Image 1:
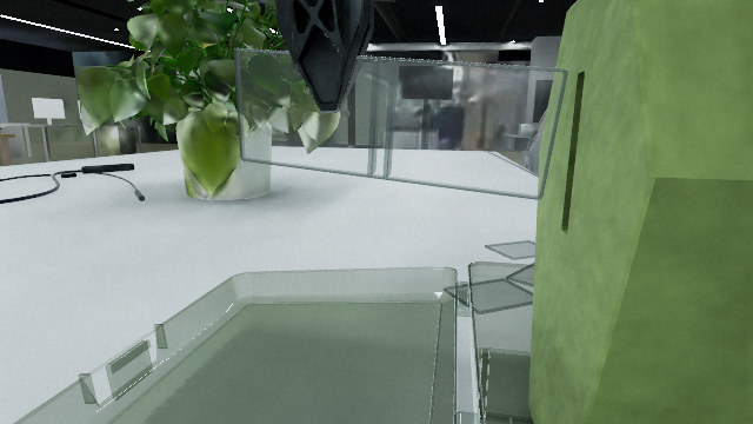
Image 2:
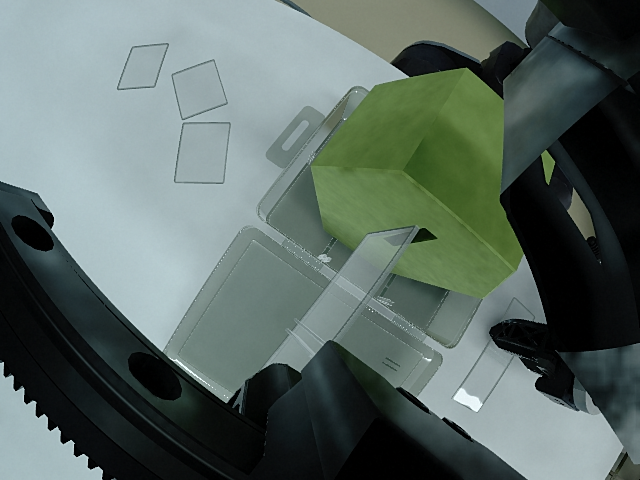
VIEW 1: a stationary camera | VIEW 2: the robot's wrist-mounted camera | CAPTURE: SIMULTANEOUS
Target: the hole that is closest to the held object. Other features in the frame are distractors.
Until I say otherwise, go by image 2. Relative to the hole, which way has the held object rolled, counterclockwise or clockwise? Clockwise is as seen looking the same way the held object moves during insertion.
clockwise
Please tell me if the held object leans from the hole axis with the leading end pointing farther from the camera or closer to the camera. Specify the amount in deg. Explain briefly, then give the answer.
If it were straight, the held object would be seen about 73° from end-on
It's seen about 67° from end-on
Its tail end leans 73 - 67 = 6° closer to the camera, so its leading end points farther from the camera
Answer: farther, 6°
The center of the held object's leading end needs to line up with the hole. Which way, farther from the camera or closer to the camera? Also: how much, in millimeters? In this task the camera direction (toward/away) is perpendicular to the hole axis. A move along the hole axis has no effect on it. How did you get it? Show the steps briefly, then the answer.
Image 2: leading end at [390, 230], hole at [406, 238]
Image 1: leading end at [554, 137], hole at [572, 155]
Let g be the gap along the axis, d the offset away from image 2's camera, and s the offset to the right in image 2
s ≈ -7.6 mm
In image 2 it looks 1.0 mm out along the axis: 0.95 g + 0.31 d + 0.01 s = 1.0
In image 1 it looks -5.1 mm across the axis (down is positive): 0.98 d - 0.22 s = -5.1
Solving: g = 3.4 mm, d = -6.9 mm
Answer: farther, 6.9 mm
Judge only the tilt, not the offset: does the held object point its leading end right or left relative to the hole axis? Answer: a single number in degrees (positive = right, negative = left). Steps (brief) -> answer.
Leading end at [390, 230]
50 mm back along its center line: [315, 330]
If it were straight, that would be at [321, 334]
The difference has a component of 6.3 px left
At about 2.59 px/mm, that's 6.3 / 2.59 = 2.4 mm
Its tail end leans asin(2.4 / 50) = 3° that way, so its leading end points right
Answer: 3
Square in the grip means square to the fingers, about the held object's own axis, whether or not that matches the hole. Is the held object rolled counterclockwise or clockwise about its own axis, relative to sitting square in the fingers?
clockwise
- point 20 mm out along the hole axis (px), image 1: [499, 153]
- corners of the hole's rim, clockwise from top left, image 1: [577, 73], [585, 70], [567, 235], [561, 229]
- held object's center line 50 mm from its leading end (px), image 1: [395, 122]
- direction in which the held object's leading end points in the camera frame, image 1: [0.96, 0.15, -0.23]
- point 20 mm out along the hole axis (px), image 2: [382, 276]
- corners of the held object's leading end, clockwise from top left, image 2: [367, 232], [416, 224], [420, 228], [369, 235]
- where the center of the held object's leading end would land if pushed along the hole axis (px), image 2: [394, 224]
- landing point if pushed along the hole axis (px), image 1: [566, 138]
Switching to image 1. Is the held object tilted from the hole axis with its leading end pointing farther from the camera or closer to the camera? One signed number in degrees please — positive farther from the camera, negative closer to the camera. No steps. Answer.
-4
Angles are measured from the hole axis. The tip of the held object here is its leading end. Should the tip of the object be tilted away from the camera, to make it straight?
Yes
